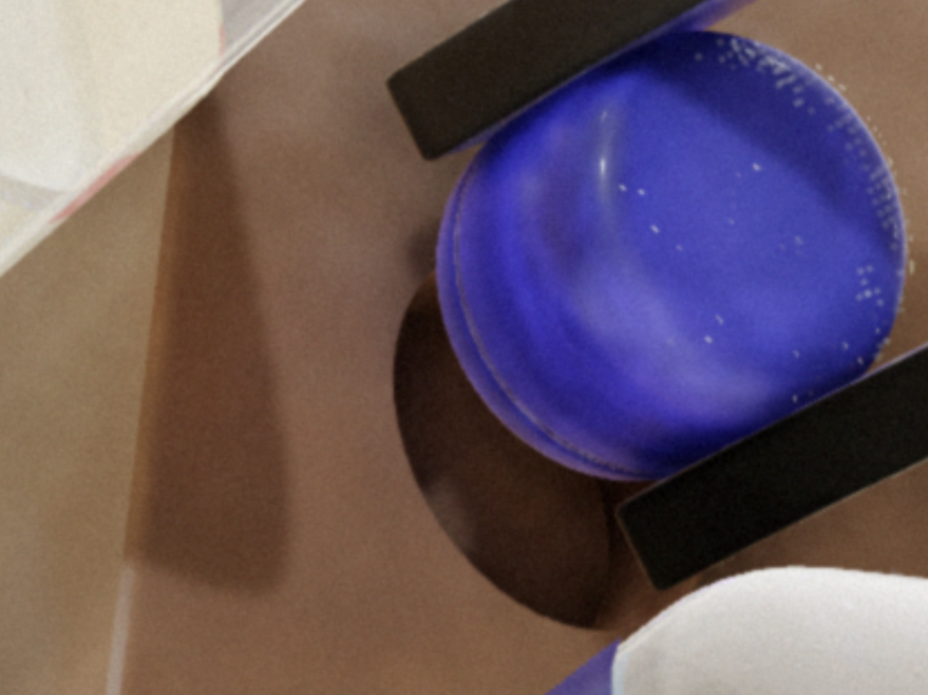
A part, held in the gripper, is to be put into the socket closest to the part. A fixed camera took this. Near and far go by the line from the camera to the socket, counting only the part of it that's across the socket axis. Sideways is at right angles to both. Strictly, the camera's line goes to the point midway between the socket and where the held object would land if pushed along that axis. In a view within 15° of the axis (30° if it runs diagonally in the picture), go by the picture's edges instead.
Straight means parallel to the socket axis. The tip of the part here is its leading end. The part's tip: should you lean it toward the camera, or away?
toward

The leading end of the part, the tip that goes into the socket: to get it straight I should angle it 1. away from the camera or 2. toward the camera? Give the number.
2

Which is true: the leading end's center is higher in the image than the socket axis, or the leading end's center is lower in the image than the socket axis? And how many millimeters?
Higher, 7.5 mm

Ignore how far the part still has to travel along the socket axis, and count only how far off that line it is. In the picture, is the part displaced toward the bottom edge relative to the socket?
No
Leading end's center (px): [595, 303]
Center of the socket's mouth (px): [562, 436]
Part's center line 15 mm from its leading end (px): [700, 241]
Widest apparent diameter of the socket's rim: 420 px
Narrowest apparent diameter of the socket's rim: 292 px
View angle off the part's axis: 36°
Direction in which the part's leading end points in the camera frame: [-0.53, 0.26, 0.81]
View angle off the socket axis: 45°
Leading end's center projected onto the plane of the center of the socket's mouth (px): [526, 344]
